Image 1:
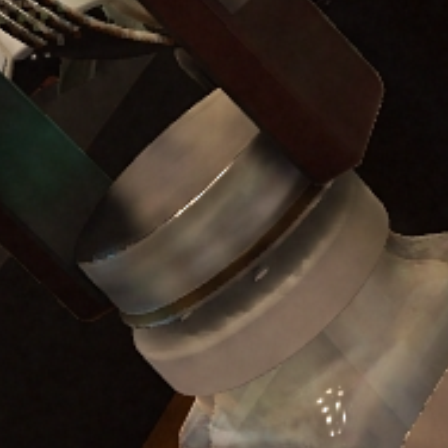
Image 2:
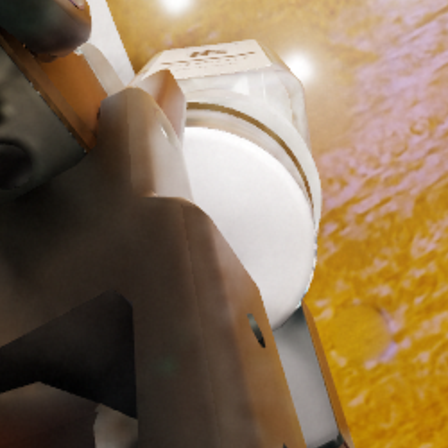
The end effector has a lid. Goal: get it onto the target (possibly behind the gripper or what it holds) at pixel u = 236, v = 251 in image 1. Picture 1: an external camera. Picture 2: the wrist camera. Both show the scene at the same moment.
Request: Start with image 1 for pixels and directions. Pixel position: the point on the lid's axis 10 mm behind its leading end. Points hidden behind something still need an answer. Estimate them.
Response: (190, 173)
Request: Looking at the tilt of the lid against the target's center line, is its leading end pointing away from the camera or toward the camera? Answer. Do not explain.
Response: toward
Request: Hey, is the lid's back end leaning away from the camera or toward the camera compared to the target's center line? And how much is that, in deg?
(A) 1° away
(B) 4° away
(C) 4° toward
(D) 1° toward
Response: B
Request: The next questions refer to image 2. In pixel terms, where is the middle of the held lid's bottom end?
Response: (194, 215)
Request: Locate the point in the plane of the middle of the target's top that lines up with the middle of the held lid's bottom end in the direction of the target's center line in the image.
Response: (195, 210)
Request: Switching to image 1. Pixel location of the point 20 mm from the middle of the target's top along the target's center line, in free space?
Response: (148, 153)
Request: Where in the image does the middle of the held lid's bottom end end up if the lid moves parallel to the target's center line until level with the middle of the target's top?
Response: (245, 232)
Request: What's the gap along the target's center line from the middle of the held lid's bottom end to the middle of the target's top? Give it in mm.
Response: 2 mm
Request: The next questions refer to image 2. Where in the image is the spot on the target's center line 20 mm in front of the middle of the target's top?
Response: (215, 246)
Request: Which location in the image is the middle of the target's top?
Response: (215, 203)
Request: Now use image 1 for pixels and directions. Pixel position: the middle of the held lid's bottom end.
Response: (235, 221)
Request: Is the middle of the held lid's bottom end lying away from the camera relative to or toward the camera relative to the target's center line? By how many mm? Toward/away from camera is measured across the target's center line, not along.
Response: 3 mm away
